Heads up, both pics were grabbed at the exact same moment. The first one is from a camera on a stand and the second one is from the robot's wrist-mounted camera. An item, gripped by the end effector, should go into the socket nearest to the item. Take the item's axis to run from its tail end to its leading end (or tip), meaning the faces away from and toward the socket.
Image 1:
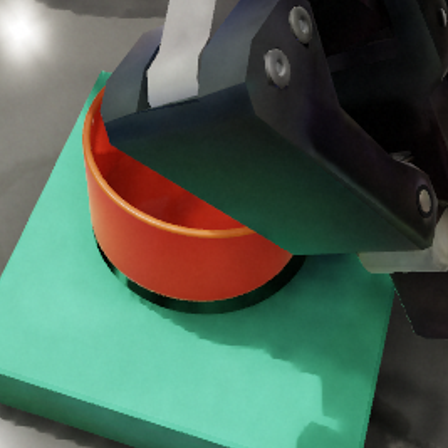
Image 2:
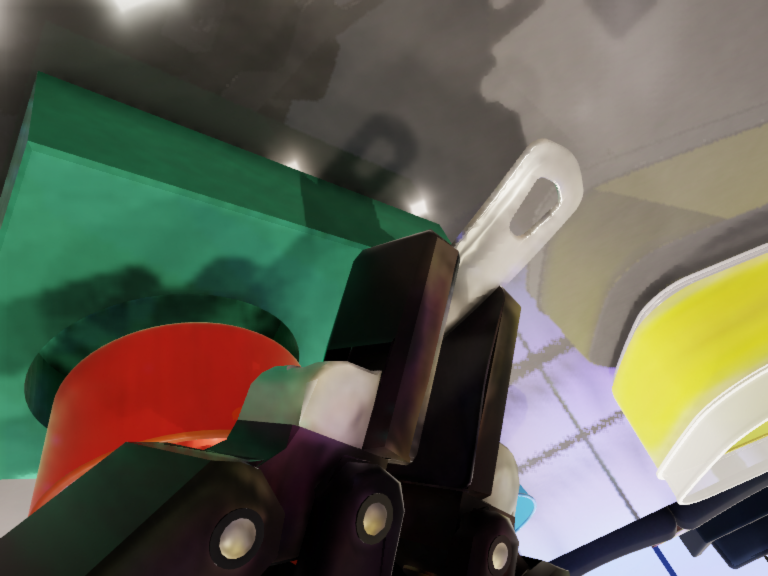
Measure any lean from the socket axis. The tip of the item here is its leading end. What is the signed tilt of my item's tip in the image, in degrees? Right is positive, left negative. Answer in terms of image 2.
4°

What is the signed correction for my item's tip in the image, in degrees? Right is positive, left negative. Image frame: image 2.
-4°

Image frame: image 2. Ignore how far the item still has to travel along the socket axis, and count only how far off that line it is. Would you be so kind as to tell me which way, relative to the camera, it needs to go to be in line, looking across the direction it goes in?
Toward the camera

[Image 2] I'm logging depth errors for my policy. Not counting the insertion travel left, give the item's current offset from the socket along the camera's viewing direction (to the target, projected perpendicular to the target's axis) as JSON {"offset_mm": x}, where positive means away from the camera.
{"offset_mm": 2.9}

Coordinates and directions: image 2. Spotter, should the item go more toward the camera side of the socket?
Yes

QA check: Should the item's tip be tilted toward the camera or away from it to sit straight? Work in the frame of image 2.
The tip should be tilted 4° toward the camera.

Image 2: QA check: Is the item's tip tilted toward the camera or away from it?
The tip is tilted 4° away from the camera.

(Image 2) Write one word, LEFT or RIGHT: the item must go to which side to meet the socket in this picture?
LEFT

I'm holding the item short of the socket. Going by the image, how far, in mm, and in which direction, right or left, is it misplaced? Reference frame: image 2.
2.9 mm, right

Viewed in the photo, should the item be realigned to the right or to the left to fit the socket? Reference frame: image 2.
Left
